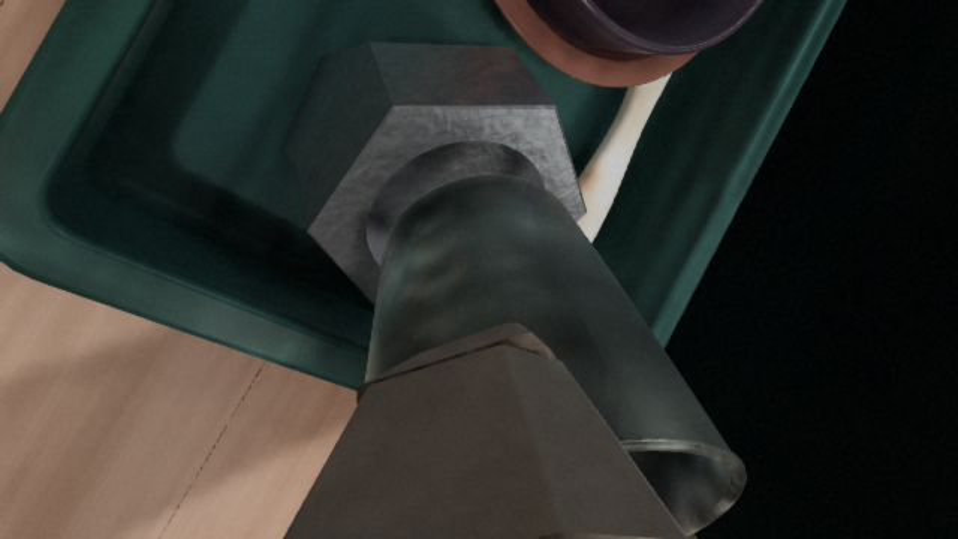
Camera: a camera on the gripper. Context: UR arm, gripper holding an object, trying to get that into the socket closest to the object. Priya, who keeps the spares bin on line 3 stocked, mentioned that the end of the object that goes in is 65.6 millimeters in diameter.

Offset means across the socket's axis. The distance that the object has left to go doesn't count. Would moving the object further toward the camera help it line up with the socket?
No
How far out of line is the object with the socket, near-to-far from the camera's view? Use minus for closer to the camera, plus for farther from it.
-18.6 mm
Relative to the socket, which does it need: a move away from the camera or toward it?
away
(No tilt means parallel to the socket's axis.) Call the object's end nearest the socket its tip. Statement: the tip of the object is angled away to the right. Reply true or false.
true
